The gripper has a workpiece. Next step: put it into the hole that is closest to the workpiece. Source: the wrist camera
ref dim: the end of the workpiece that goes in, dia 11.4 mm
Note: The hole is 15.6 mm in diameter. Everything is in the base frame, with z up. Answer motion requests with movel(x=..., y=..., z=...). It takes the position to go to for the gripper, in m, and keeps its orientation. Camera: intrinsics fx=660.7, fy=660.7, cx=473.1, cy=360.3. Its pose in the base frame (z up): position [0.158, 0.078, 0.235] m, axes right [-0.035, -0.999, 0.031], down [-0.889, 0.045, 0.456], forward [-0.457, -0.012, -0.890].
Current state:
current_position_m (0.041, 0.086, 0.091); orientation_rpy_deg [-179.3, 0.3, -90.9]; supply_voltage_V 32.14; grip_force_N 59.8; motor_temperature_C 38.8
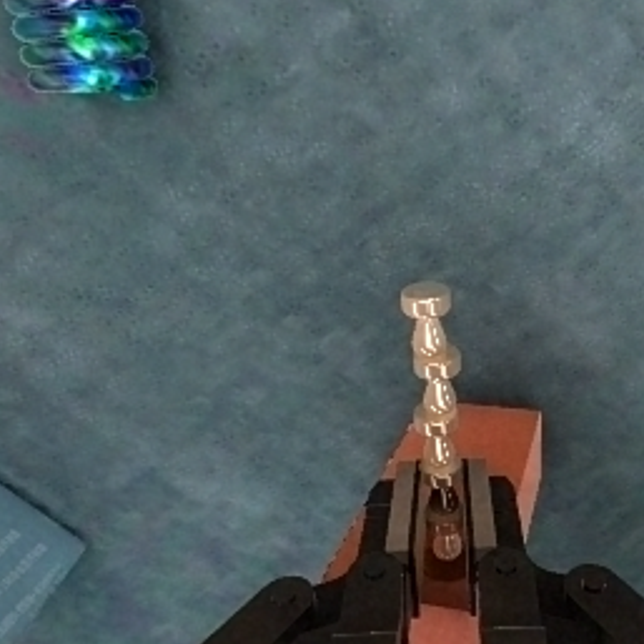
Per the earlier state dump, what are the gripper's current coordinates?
(0.041, 0.086, 0.091)
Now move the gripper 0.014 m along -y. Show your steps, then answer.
Now at (0.041, 0.086, 0.091)
Move by (0.000, -0.014, 0.000)
x: 0.041 + 0.000 = 0.041
y: 0.086 - 0.014 = 0.072
z: 0.091 + 0.000 = 0.091
Answer: movel(x=0.041, y=0.072, z=0.091)
